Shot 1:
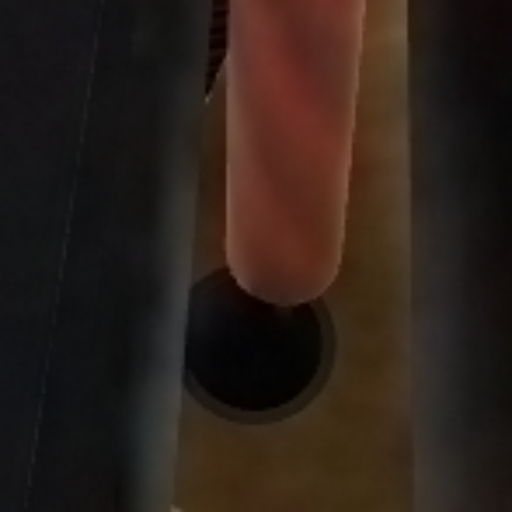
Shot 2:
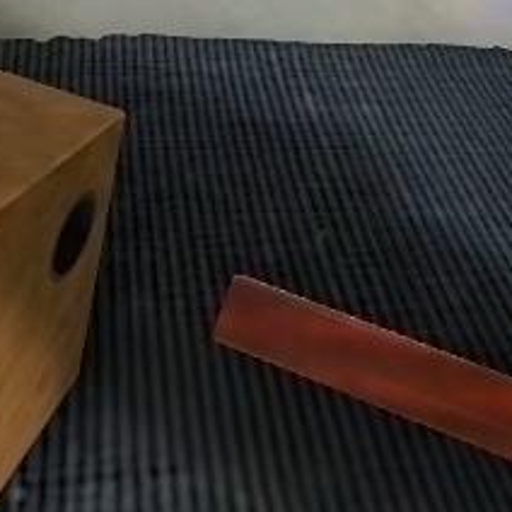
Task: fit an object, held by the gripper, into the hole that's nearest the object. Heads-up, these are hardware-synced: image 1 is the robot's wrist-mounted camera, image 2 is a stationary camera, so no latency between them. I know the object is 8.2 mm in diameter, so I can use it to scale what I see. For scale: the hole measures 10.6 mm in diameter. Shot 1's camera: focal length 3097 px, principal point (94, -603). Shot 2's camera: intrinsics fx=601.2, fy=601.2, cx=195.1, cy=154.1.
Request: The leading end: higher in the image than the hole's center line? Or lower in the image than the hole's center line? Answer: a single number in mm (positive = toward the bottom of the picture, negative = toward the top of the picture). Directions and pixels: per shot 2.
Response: 1.4

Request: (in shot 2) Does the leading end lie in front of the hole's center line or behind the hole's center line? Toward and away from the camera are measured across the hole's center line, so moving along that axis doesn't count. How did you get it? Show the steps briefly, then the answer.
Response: Shot 2: leading end at (224, 305), hole at (74, 236)
Shot 1: leading end at (283, 250), hole at (253, 341)
Let g be the gap along the axis, d the offset away from shot 2's camera, and s the offset downward in shot 2
s ≈ 1.4 mm
In shot 2 it looks 19.6 mm out along the axis: 0.95 g + 0.31 d = 19.6
In shot 1 it looks 6.2 mm out along the axis: 0.33 g + 0.82 d + 0.47 s = 6.2
Solving: g = 21.2 mm, d = -1.8 mm
Answer: in front
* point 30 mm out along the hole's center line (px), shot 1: (253, 191)
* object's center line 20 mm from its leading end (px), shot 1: (289, 137)
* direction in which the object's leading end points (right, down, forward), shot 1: [0.03, 0.59, 0.80]
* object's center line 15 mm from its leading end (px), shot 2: (346, 353)
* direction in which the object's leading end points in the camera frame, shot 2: [-0.93, -0.32, 0.18]
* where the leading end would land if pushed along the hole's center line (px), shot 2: (65, 245)
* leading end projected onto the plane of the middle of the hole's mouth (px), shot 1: (281, 353)

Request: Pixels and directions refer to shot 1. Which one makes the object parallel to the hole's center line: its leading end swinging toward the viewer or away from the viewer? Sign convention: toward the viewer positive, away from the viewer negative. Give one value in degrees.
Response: 0
